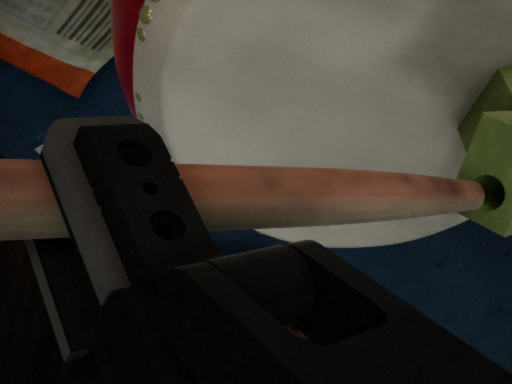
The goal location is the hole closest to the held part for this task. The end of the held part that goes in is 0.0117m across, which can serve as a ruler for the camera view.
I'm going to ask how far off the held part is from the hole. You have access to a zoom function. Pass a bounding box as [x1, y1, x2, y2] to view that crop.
[362, 120, 512, 270]
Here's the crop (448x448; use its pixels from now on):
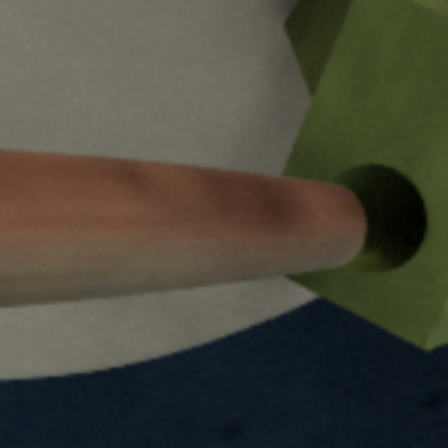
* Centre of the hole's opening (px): [372, 218]
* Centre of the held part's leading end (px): [337, 225]
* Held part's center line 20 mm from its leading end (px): [219, 226]
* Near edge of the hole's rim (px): [424, 204]
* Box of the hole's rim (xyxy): [319, 163, 427, 272]
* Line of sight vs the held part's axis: 35.4°
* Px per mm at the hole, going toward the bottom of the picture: 8.8
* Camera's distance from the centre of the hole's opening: 22.0 cm
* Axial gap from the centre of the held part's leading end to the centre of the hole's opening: 9 mm
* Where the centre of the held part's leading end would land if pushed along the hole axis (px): [371, 216]
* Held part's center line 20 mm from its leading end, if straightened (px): [252, 248]
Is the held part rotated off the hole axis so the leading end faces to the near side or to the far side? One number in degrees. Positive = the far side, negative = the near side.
-9.1
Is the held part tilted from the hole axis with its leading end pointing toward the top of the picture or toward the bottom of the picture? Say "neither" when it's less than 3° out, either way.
Down
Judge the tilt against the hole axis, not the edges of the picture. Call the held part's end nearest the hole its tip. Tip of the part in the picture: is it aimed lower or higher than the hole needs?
lower
